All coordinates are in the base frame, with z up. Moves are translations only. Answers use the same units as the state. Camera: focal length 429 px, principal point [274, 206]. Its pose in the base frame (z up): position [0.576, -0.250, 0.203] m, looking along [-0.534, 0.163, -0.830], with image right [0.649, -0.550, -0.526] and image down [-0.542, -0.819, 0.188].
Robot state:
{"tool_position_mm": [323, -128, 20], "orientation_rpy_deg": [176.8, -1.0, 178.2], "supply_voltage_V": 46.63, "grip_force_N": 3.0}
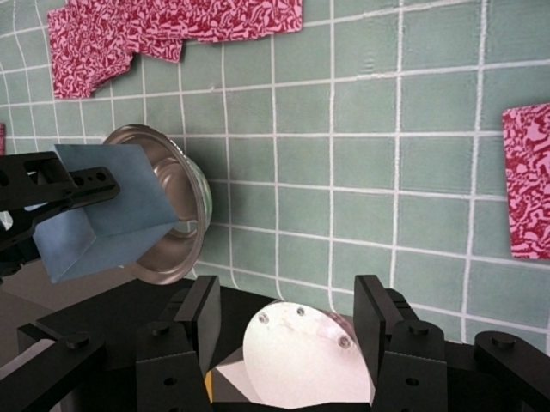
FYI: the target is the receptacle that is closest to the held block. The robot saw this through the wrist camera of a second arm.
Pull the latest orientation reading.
[176.8, -1.0, 178.2]

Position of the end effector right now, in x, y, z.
[323, -128, 20]

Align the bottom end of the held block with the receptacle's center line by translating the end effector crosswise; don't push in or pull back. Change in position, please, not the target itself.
[-9, 1, 0]
